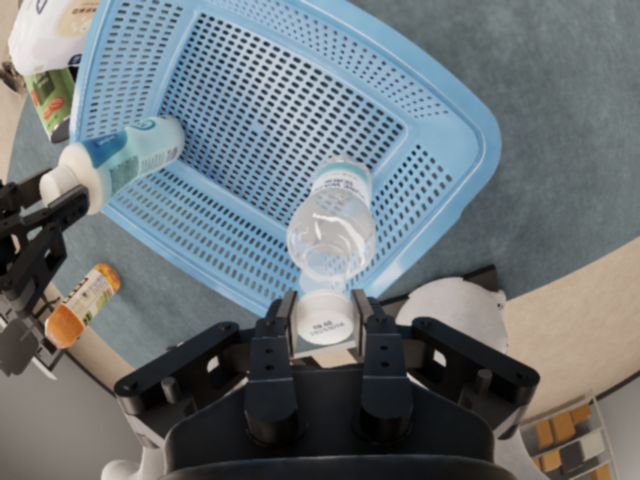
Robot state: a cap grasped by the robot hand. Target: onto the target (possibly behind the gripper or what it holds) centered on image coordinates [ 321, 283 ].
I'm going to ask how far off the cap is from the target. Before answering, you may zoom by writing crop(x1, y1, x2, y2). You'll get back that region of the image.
crop(270, 240, 380, 350)
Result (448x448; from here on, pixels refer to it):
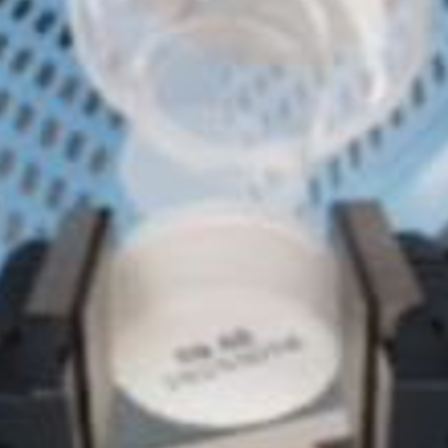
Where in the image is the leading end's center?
[222, 277]
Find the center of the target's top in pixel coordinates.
[210, 178]
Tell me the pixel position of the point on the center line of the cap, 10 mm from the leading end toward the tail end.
[225, 337]
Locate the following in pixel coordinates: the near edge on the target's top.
[224, 106]
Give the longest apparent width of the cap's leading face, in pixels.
229
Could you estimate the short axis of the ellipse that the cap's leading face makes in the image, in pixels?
147
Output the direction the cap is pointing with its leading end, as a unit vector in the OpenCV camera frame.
[-0.02, -0.58, 0.81]
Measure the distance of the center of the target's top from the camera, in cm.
15.1 cm
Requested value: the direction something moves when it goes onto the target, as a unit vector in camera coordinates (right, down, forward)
[0.15, -0.53, 0.83]
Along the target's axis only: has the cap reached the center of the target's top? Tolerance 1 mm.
no
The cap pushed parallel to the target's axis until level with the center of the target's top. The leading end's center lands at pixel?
[230, 235]
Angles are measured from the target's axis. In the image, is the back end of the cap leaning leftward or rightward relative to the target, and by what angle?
Rightward, 10°
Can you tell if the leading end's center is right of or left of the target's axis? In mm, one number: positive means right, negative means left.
4.2
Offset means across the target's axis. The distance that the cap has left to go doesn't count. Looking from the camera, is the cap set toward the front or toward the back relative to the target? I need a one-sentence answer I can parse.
It is set toward the back.
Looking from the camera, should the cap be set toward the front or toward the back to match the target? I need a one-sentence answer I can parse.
It should be set toward the front.
